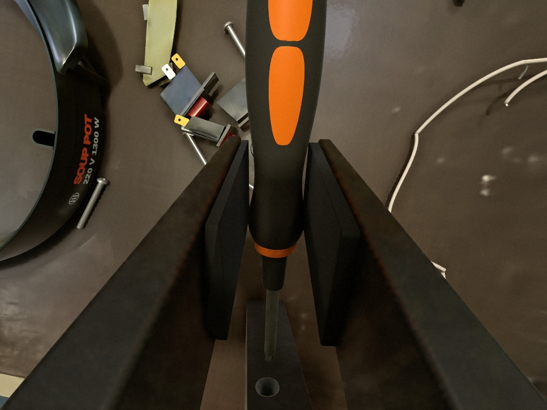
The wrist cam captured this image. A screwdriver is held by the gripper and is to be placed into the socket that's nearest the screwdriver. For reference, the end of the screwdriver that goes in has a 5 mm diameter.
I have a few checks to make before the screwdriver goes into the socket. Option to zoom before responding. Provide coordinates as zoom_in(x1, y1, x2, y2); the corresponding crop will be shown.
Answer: zoom_in(210, 290, 330, 410)
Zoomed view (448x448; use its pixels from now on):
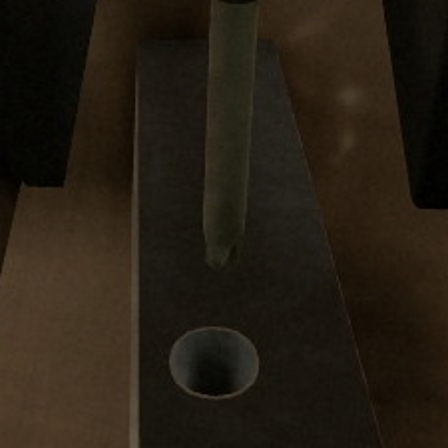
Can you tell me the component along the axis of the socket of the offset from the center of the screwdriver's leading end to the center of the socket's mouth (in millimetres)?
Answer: 12.3 mm
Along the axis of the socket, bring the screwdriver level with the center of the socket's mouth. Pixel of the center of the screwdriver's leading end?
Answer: (217, 362)
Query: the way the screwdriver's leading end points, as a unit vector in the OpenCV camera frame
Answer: [-0.04, 0.91, 0.42]
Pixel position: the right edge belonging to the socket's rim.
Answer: (256, 363)
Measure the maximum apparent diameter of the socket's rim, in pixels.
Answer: 83 px
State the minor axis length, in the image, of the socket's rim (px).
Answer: 66 px
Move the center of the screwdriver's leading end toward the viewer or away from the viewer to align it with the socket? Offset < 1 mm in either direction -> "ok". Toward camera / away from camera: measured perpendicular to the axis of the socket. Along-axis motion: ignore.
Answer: ok
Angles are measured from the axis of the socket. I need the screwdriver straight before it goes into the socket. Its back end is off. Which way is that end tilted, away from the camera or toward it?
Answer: Toward the camera.
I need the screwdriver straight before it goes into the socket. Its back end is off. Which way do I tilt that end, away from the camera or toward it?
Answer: Away from the camera.
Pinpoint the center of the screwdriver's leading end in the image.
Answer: (221, 272)
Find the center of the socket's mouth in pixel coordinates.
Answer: (214, 361)
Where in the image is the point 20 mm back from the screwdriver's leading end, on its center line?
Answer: (227, 157)
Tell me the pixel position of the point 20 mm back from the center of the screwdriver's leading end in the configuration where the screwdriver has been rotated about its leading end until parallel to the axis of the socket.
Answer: (229, 121)
